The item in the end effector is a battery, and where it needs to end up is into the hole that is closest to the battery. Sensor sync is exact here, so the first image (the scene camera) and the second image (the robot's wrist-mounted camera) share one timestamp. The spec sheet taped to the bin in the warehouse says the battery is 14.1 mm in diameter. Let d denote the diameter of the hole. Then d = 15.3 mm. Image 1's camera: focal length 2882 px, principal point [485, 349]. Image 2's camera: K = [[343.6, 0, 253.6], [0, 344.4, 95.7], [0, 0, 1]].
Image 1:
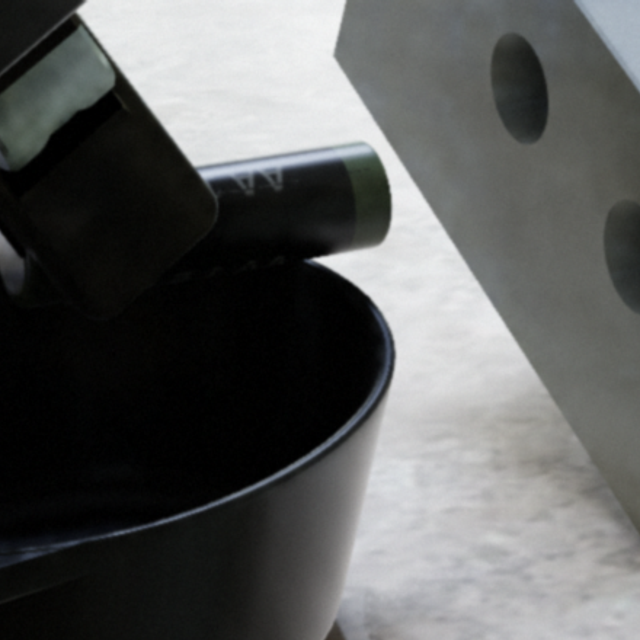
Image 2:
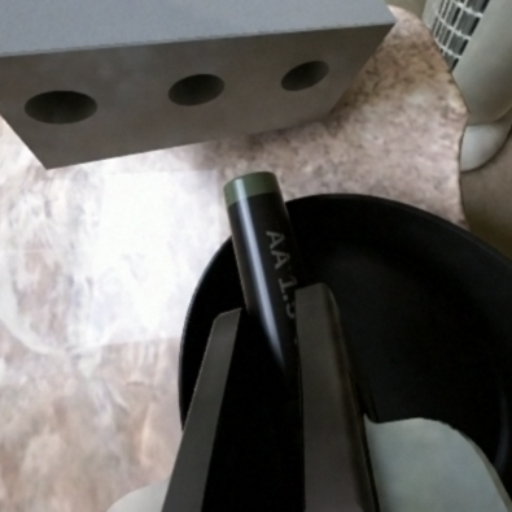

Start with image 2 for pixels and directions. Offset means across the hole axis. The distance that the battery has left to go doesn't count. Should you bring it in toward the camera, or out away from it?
In toward the camera
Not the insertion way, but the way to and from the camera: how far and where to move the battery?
6.6 mm closer to the camera
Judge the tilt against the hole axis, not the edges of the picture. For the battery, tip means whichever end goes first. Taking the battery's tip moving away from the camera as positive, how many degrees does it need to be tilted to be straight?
-2°
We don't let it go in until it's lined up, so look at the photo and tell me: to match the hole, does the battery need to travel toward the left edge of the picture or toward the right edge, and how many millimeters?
Toward the left edge, 7.2 mm
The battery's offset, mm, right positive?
7.2 mm
